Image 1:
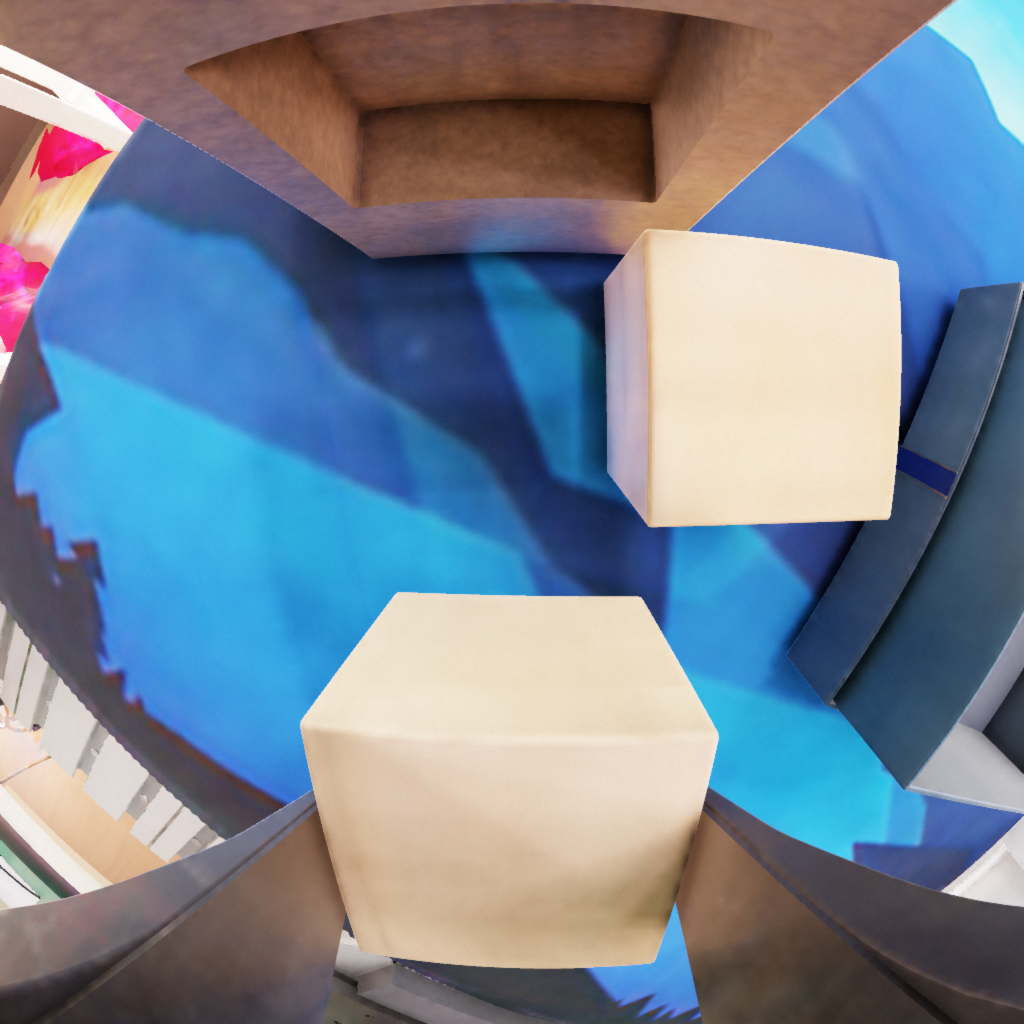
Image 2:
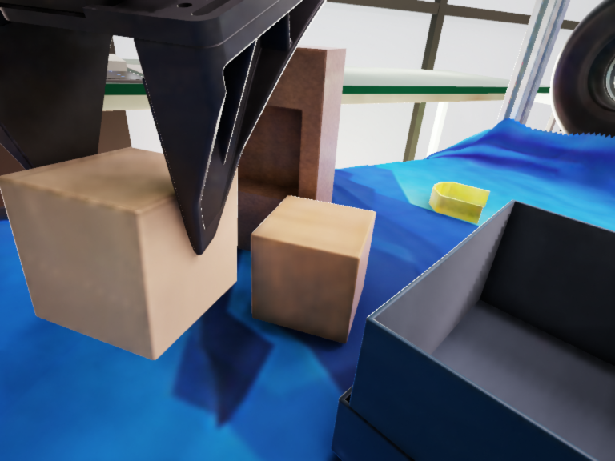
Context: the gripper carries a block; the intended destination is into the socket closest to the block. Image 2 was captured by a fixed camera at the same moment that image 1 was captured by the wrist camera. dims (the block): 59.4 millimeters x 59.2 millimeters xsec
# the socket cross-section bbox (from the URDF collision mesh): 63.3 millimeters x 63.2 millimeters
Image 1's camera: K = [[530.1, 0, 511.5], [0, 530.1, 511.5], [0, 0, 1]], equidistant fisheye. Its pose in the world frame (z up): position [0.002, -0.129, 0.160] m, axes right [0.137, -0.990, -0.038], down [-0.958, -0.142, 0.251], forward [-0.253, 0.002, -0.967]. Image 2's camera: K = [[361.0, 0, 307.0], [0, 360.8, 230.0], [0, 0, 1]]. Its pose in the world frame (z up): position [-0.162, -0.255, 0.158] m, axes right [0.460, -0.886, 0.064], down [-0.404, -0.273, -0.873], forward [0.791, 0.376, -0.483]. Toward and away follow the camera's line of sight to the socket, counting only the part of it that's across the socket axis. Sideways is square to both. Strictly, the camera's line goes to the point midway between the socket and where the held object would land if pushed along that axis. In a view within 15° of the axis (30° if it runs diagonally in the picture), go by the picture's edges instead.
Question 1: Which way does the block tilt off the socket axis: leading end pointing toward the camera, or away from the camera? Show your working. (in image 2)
Leading end at (185, 215)
50 mm back along its center line: (101, 260)
If it were straight, that would be at (103, 268)
The difference has a component of 3.3 px toward the camera
At about 1.57 px/mm, that's 3.3 / 1.57 = 2.1 mm
Its back end leans asin(2.1 / 50) = 2° that way, so its leading end points away from the camera
=> Away

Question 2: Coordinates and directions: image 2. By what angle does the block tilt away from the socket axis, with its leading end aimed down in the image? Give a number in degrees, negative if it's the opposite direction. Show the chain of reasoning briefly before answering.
Leading end at (185, 215)
50 mm back along its center line: (101, 260)
If it were straight, that would be at (103, 268)
The difference has a component of 8.5 px up in the image
At about 2.73 px/mm, that's 8.5 / 2.73 = 3.1 mm
Its back end leans asin(3.1 / 50) = 4° that way, so its leading end points down in the image
=> +4

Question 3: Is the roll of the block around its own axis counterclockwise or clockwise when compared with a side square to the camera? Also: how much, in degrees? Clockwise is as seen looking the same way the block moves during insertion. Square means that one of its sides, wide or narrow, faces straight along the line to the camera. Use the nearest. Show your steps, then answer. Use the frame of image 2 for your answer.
Across its leading end, its midline runs from (181, 156) to (188, 267)
Square to the camera, that would run from (152, 161) to (215, 266)
So it's rolled about 35° clockwise
=> Clockwise, 35°

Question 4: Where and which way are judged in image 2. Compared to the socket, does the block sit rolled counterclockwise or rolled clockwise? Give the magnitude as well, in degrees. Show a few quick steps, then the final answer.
Across its leading end, its midline runs from (181, 156) to (188, 267)
Matched to the socket, that would run from (181, 156) to (188, 267)
So it's rolled about 0°
=> 0°
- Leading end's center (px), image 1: (513, 647)
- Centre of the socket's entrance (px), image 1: (488, 132)
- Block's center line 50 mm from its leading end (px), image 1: (511, 840)
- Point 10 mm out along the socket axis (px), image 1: (487, 191)
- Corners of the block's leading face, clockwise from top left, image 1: (395, 590), (642, 595), (722, 733), (296, 721)
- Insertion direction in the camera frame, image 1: [0.00, -0.97, -0.25]
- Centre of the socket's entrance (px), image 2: (256, 152)
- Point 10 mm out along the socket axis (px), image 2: (249, 156)
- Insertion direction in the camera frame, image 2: [0.34, -0.44, 0.83]
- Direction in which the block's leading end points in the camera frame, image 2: [0.33, -0.37, 0.87]
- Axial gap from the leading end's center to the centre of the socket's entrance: 85.8 mm
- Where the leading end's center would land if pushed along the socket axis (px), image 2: (261, 165)
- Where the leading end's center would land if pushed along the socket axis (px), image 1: (515, 155)

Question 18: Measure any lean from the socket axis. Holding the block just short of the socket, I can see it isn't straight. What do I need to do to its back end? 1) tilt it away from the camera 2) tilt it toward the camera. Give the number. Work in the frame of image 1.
1

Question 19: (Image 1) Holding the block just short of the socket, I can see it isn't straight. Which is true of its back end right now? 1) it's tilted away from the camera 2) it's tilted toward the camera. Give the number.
2
